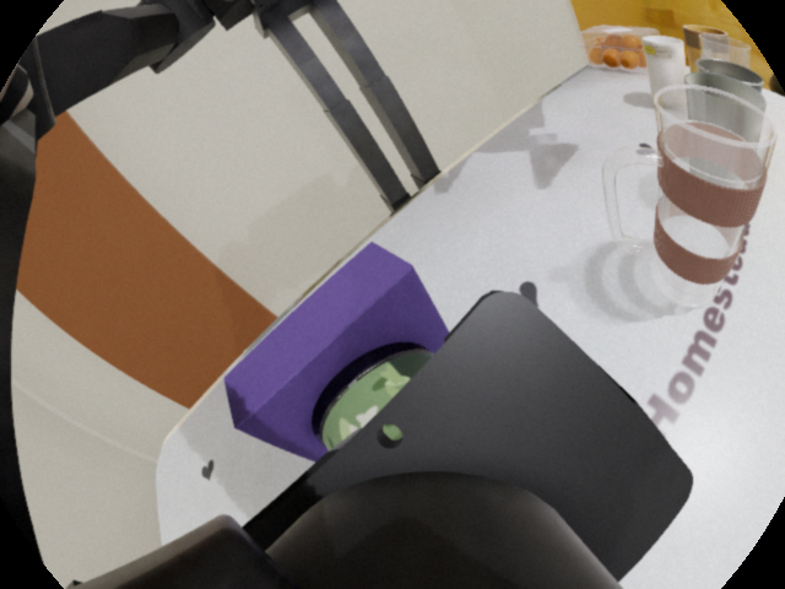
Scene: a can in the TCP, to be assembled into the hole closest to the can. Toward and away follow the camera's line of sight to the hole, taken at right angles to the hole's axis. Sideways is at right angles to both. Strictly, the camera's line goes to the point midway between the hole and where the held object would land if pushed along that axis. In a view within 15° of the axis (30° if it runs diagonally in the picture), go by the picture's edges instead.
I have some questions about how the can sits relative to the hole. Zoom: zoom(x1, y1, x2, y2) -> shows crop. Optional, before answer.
zoom(190, 260, 460, 530)
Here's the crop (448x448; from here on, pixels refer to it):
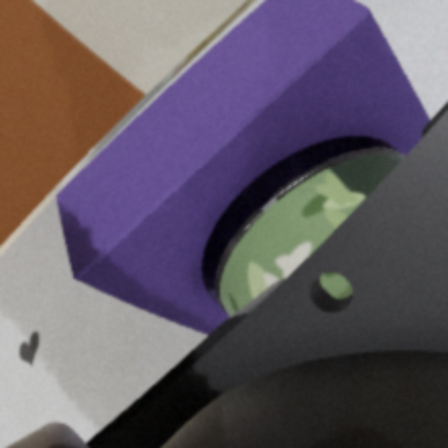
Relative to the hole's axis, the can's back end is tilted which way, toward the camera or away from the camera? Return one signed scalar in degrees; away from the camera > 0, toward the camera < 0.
4
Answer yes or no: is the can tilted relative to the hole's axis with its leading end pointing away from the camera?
no
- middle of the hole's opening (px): [313, 235]
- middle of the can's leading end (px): [323, 242]
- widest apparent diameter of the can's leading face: 238 px
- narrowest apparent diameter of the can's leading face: 118 px
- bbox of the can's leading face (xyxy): [213, 146, 415, 319]
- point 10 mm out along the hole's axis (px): [330, 256]
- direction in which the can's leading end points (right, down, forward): [-0.56, -0.46, 0.69]
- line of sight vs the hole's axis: 55 degrees
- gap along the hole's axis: 4 mm
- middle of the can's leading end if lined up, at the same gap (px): [320, 244]
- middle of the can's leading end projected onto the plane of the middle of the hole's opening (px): [316, 234]
